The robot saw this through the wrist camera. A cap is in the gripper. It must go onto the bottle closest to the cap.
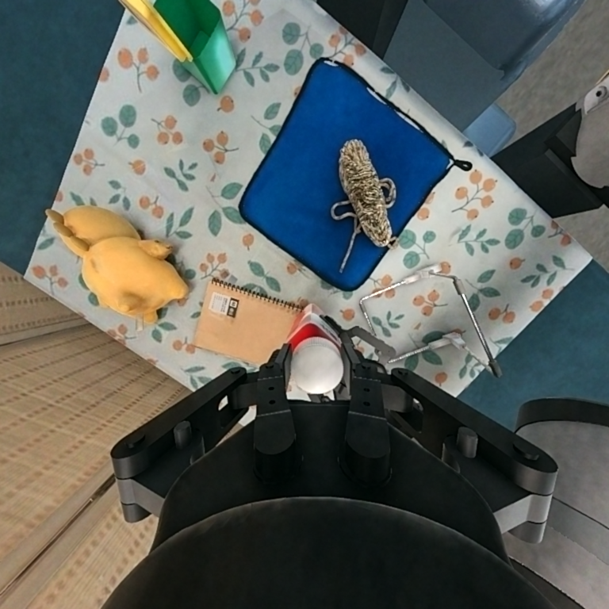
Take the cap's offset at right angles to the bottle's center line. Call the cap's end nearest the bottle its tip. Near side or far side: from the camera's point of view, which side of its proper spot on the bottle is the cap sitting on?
Near side

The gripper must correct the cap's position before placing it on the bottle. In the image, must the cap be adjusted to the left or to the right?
To the left

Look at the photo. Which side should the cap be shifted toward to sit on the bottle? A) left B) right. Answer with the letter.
A
